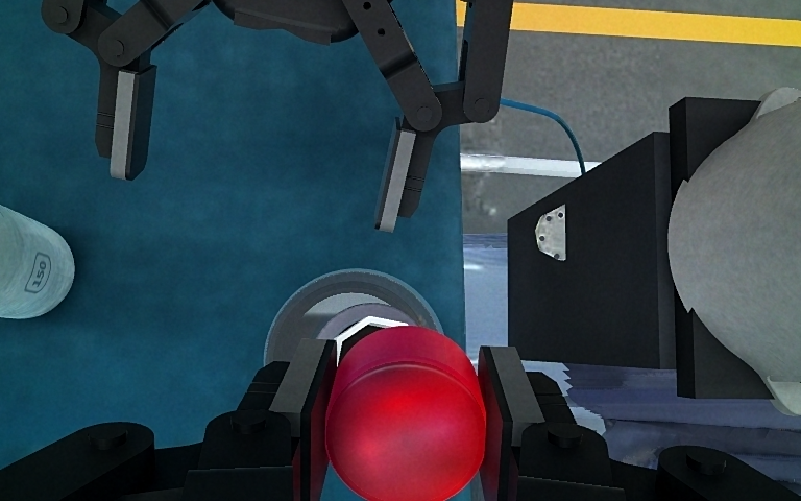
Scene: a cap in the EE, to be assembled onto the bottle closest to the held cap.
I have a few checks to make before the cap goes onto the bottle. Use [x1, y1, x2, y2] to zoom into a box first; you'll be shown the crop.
[250, 250, 500, 500]
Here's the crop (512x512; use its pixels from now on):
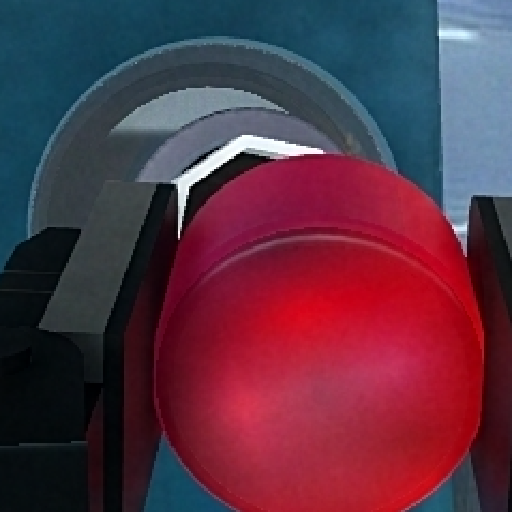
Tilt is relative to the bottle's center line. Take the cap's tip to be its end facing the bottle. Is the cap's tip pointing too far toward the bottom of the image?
No
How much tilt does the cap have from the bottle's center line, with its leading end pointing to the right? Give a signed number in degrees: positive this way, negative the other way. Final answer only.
7
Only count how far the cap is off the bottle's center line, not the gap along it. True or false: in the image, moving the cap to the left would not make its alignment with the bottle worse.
True
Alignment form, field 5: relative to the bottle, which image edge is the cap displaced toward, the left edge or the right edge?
Right edge
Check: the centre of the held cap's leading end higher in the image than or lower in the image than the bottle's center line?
lower
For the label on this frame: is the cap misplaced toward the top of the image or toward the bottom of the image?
Bottom
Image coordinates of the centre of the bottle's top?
[265, 237]
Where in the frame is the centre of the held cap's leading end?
[319, 298]
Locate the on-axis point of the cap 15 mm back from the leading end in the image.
[320, 364]
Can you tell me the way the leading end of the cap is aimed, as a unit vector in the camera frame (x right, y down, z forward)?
[0.01, -0.22, 0.98]
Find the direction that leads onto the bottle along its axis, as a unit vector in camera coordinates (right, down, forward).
[-0.13, 0.12, 0.98]
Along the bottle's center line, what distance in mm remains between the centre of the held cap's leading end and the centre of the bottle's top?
Hard to tell when looking along the axis: about 22 to 42 mm. A look from the side would help.
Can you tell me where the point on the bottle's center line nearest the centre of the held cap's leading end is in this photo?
[297, 245]
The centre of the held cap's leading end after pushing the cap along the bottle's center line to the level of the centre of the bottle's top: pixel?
[283, 281]
